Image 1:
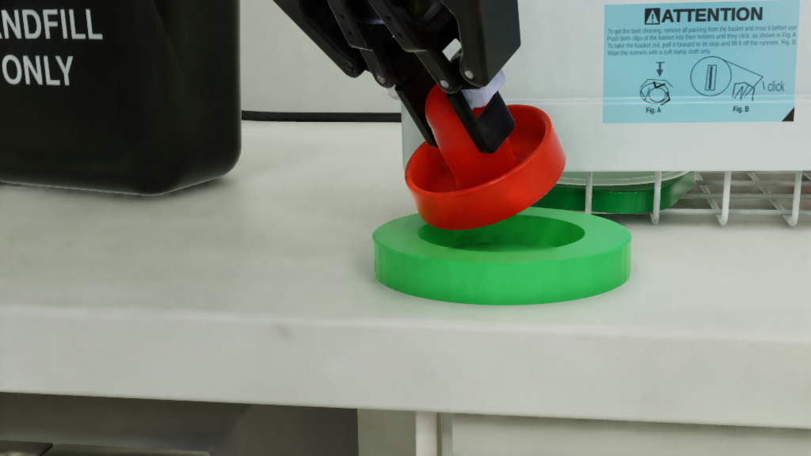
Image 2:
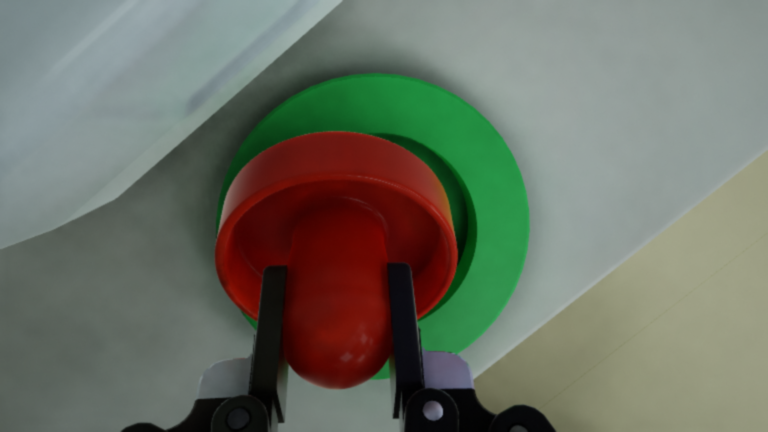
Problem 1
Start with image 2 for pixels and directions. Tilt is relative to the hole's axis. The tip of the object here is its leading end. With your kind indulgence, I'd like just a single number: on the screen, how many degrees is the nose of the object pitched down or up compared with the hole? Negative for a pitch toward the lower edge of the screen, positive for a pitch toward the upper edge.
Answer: +28.8°

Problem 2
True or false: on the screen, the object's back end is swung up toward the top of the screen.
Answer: False

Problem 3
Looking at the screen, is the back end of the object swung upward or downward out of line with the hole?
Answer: downward

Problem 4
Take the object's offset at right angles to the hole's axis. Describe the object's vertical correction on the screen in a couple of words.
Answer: Move it down

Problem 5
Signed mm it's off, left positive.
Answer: 14 mm

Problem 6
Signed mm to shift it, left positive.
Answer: -14 mm
